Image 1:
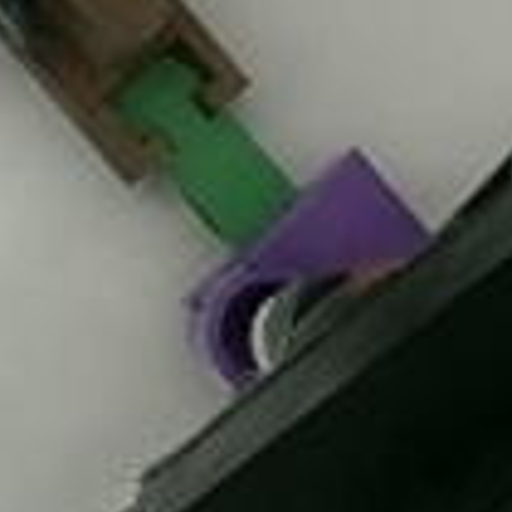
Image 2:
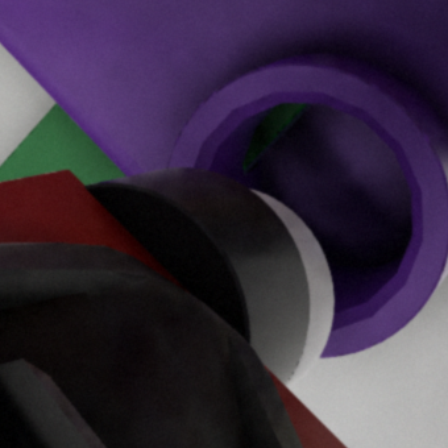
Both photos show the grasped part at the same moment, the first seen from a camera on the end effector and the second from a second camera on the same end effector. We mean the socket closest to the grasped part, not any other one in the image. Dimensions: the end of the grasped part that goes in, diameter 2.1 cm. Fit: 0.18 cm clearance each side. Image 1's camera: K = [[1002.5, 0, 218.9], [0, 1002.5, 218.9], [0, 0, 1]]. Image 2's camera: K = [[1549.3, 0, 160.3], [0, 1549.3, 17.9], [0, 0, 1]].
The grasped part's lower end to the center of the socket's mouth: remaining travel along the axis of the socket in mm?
25.9 mm

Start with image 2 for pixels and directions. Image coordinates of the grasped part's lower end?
(237, 290)

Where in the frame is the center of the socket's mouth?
(302, 212)

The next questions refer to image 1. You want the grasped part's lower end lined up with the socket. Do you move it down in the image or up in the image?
Up

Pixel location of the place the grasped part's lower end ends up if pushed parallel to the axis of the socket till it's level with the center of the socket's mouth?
(263, 333)

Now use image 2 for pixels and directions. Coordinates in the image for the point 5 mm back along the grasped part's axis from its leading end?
(218, 299)

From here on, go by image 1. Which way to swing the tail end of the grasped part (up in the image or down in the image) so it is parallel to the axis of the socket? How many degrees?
4° down

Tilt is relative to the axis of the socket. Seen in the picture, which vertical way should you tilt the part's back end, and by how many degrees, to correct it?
Down, 4°

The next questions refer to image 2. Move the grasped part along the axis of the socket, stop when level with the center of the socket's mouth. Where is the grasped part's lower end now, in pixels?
(306, 234)

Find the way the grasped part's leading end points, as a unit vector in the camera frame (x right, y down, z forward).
[0.40, 0.00, 0.92]

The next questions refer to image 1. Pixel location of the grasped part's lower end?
(293, 338)

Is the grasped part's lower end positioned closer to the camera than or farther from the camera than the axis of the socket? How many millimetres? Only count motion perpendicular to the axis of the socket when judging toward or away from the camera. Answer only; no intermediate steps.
2.5 mm closer

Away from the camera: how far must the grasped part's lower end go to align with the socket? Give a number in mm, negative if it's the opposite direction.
+2.5

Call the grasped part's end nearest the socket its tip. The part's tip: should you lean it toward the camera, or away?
away

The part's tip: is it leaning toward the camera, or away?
toward

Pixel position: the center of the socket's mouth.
(273, 331)

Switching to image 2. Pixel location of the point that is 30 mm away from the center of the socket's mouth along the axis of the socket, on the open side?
(219, 274)
